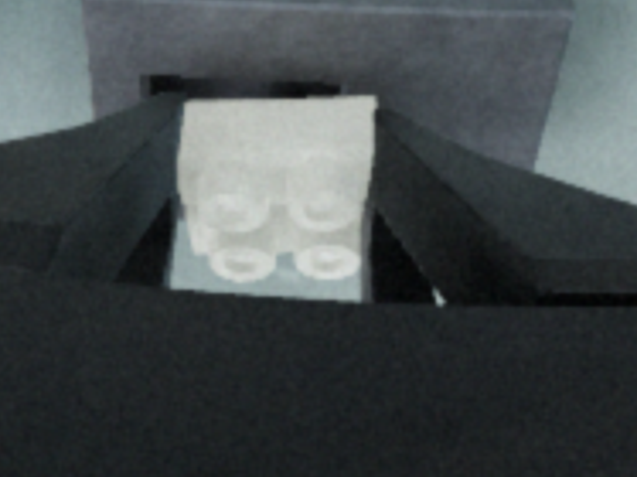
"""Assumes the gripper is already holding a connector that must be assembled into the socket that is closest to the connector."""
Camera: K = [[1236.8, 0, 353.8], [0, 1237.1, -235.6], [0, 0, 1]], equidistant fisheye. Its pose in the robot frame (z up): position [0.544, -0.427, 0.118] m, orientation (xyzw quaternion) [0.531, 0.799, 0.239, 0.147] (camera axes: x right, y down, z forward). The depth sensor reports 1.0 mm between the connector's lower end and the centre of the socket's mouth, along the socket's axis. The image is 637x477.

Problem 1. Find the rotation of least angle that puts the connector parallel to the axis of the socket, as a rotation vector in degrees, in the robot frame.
[0, -1, 0]

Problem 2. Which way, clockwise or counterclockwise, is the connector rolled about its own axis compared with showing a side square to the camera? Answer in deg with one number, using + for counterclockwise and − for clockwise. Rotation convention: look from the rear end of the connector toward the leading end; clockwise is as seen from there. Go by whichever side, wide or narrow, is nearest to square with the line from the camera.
+5

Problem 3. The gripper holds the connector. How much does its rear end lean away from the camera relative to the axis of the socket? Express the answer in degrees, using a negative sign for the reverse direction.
+1

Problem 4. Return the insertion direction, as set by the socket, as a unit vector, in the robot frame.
[0.00, 0.00, -1.00]

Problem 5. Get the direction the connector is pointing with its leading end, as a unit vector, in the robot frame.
[-0.01, 0.00, -1.00]

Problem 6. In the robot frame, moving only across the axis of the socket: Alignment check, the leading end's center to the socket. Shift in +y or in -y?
-y

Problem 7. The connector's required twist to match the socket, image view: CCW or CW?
CW

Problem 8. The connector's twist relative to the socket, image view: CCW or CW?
CCW
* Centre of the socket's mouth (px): [242, 138]
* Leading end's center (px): [283, 145]
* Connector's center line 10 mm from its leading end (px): [281, 208]
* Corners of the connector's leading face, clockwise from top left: [179, 94], [375, 89], [379, 190], [200, 194]
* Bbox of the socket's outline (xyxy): [139, 74, 346, 195]
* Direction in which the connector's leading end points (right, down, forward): [-0.02, -0.55, 0.83]
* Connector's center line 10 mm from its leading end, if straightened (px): [281, 208]
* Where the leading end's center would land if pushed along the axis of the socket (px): [283, 139]
